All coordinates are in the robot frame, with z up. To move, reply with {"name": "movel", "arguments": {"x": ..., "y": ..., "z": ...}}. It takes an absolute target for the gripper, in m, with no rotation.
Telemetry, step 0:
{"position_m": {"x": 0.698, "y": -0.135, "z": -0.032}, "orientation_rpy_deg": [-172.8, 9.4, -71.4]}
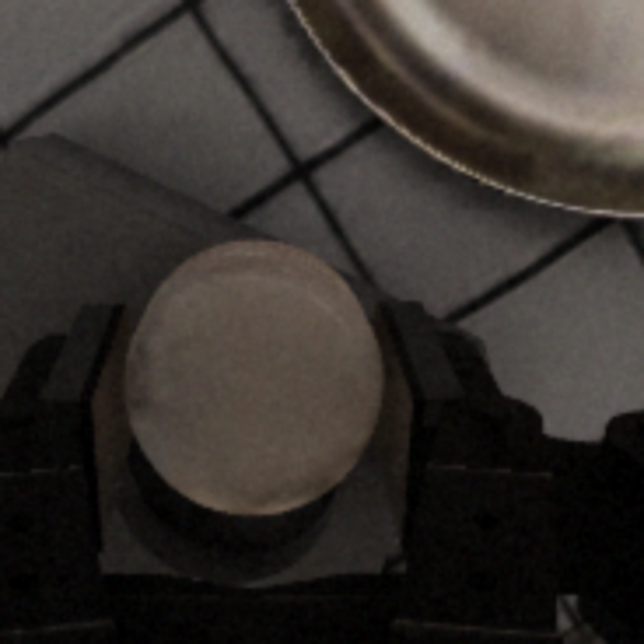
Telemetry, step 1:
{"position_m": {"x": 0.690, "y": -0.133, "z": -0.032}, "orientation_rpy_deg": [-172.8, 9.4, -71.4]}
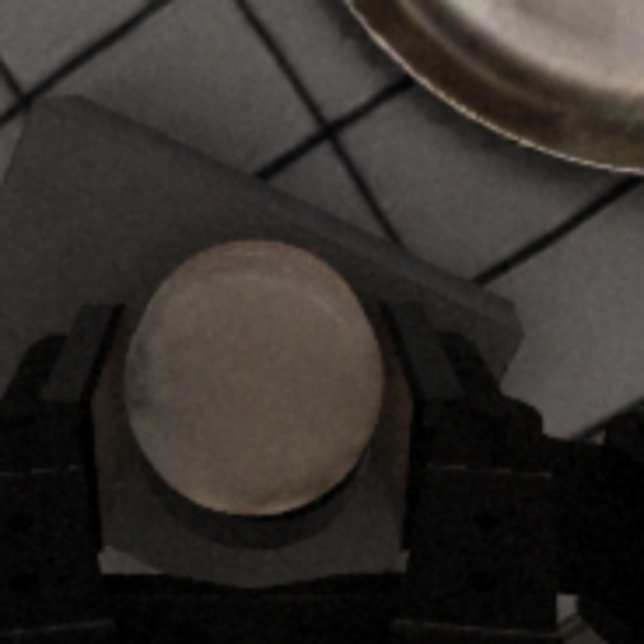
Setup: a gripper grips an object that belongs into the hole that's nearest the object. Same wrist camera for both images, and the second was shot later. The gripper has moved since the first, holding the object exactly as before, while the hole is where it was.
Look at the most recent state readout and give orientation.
[-172.8, 9.4, -71.4]
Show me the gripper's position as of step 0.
{"x": 0.698, "y": -0.135, "z": -0.032}
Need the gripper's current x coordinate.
0.690
